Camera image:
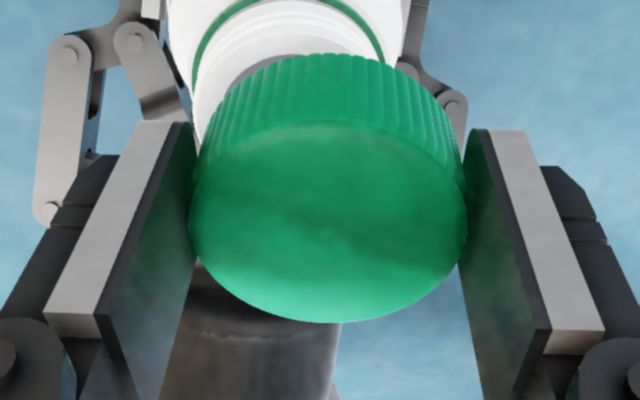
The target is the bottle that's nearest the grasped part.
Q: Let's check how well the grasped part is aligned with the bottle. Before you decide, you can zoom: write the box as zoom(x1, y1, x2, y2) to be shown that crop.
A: zoom(130, 0, 520, 390)
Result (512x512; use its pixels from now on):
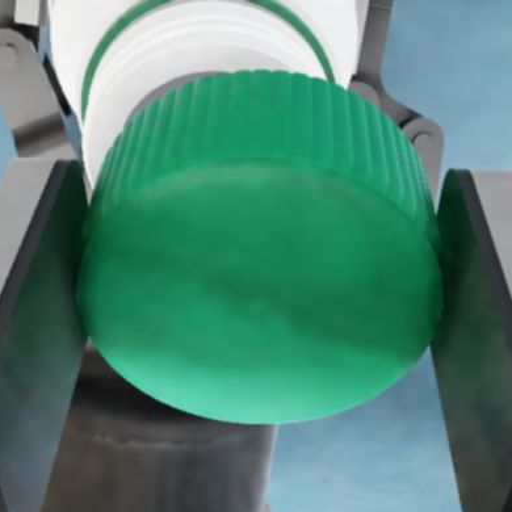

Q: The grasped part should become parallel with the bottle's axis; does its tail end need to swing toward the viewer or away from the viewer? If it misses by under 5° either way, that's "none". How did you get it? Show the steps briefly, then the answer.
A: Leading end at (261, 220)
10 mm back along its center line: (260, 272)
If it were straight, that would be at (268, 268)
The difference has a component of 3.4 px away from the viewer
At about 6.76 px/mm, that's 3.4 / 6.76 = 0.5 mm
Its tail end leans asin(0.5 / 10) = 3° that way, so its leading end points toward the viewer
So: none

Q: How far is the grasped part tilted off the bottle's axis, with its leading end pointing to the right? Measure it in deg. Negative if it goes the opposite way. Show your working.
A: Leading end at (261, 220)
10 mm back along its center line: (260, 272)
If it were straight, that would be at (268, 268)
The difference has a component of 9.0 px to the left
At about 8.59 px/mm, that's 9.0 / 8.59 = 1.0 mm
Its tail end leans asin(1.0 / 10) = 6° that way, so its leading end points to the right
So: 6

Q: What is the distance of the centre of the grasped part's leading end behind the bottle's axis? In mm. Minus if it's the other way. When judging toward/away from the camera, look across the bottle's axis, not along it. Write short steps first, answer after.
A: Leading end at (261, 220), bottle at (213, 163)
Gap along the axis ≈ 10.1 mm
Pushed straight on, it lands at (255, 179)
Its miss has a component of 20.0 px away from the viewer
Scale that way ≈ 6.39 px/mm
Offset = 20.0 / 6.39 = 3.1 mm
So: 3.1
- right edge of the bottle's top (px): (341, 149)
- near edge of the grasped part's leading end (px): (248, 67)
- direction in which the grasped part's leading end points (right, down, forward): [0.03, -0.65, 0.76]
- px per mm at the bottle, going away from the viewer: 6.5
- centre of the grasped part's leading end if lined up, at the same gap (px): (216, 204)
